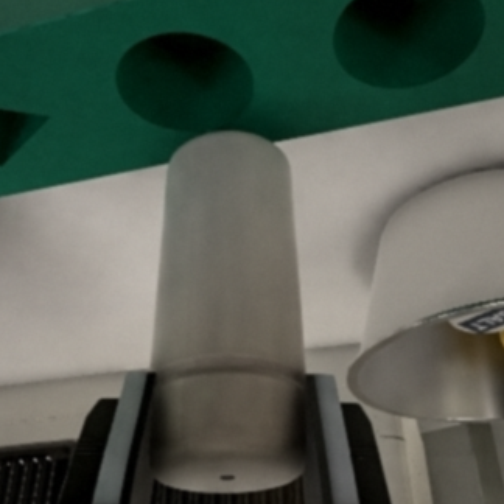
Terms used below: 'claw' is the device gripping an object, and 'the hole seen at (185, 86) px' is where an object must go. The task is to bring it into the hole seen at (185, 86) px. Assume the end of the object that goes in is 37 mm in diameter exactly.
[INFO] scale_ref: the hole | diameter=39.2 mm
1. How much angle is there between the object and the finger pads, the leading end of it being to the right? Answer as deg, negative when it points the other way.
-1.4

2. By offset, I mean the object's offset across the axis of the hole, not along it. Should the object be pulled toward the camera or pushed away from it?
pulled

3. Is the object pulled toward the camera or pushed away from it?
pushed

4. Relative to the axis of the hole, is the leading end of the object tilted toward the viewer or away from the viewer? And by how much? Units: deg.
2.0° away

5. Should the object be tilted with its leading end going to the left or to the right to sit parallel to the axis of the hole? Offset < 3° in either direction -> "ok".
ok
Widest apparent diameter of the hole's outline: 139 px
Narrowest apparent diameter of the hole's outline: 98 px
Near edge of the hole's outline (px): (186, 32)
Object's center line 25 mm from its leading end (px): (229, 238)
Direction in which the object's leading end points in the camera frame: [-0.02, -0.78, 0.63]
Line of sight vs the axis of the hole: 45.3°
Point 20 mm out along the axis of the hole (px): (180, 139)
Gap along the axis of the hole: 12.9 mm
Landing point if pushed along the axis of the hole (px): (230, 135)
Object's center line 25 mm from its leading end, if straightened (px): (227, 240)
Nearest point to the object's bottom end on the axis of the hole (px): (182, 120)
